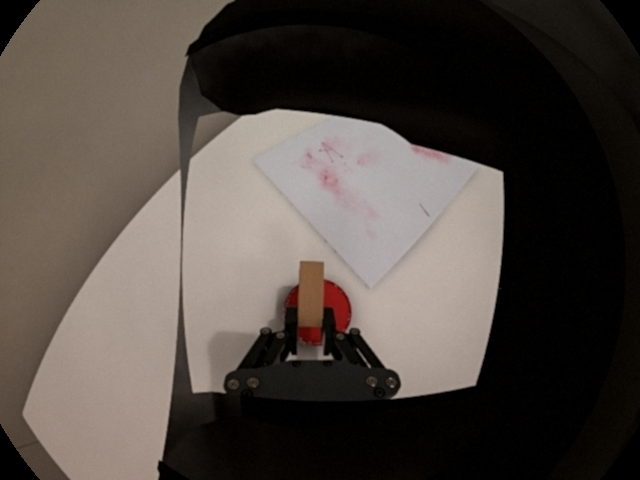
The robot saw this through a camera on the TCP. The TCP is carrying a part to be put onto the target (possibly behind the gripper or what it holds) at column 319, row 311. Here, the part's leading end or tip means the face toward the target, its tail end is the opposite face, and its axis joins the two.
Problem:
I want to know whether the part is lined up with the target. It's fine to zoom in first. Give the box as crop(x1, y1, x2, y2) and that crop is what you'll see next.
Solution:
crop(210, 230, 390, 410)
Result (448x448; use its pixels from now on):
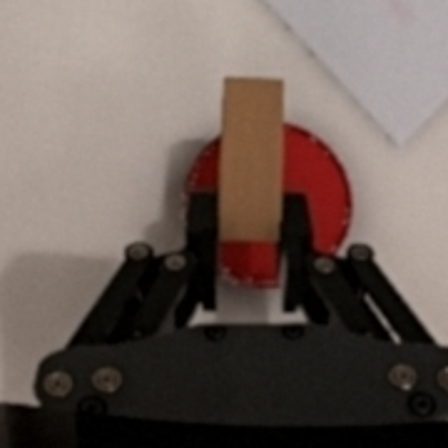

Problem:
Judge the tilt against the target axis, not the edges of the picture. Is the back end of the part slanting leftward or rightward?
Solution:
It slants leftward.

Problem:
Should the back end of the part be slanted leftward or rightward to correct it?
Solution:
It should be slanted rightward.

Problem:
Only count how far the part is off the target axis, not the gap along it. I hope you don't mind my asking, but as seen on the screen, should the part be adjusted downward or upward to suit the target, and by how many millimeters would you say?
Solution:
Downward, 8.0 mm

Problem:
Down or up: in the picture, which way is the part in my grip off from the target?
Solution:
up

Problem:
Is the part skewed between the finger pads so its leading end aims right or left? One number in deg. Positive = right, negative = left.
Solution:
0
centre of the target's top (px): (271, 202)
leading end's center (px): (246, 167)
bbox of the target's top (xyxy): [185, 120, 353, 286]
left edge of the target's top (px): (185, 200)
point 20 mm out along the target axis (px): (281, 198)
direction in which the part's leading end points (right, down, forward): [-0.09, 0.30, 0.95]

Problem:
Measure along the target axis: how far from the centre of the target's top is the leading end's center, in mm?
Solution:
Hard to tell from nearly end-on: probably 27 to 51 mm. A side view would help.
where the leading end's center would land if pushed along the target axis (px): (233, 180)
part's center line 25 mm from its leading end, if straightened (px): (259, 154)
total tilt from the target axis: 6 deg
